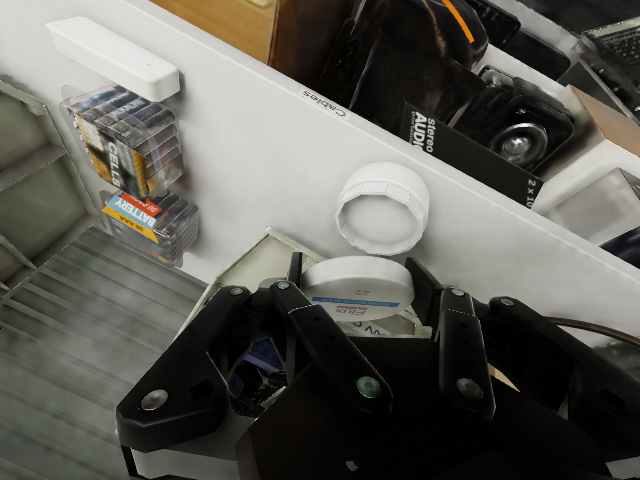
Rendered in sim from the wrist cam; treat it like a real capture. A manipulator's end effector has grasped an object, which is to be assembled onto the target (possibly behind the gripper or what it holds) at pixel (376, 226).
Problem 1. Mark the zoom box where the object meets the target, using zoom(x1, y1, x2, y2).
zoom(260, 170, 510, 420)
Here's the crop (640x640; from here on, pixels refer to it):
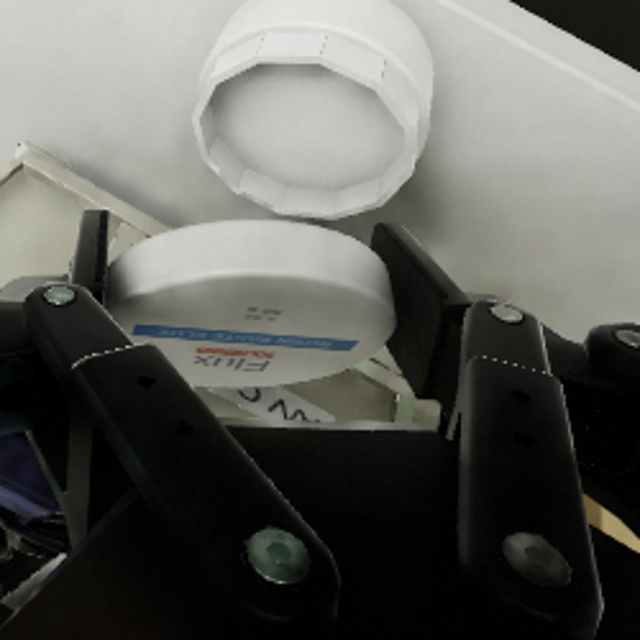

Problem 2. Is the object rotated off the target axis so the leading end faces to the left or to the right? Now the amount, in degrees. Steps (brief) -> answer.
Leading end at (240, 289)
10 mm back along its center line: (243, 331)
If it were straight, that would be at (228, 326)
The difference has a component of 15.4 px to the right
At about 4.67 px/mm, that's 15.4 / 4.67 = 3.3 mm
Its back end leans asin(3.3 / 10) = 19° that way, so its leading end points to the left
Final answer: left, 19°

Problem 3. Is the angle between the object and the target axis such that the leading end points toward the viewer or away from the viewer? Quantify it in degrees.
toward, 6°

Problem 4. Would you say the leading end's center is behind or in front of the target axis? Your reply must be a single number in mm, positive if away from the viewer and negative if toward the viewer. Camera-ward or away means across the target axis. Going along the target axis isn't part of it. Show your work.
Leading end at (240, 289), target at (298, 145)
Gap along the axis ≈ 43.1 mm
Pushed straight on, it lands at (282, 157)
Its miss has a component of 16.5 px away from the viewer
Scale that way ≈ 2.7 px/mm
Offset = 16.5 / 2.7 = 6.1 mm
Final answer: 6.1

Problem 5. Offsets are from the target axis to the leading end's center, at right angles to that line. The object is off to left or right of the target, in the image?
Left

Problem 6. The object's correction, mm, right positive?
2.9 mm

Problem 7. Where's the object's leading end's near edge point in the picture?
(268, 215)

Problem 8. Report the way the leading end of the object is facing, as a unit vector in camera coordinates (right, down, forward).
[0.01, -0.82, 0.57]

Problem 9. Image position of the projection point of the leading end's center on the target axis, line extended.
(258, 278)
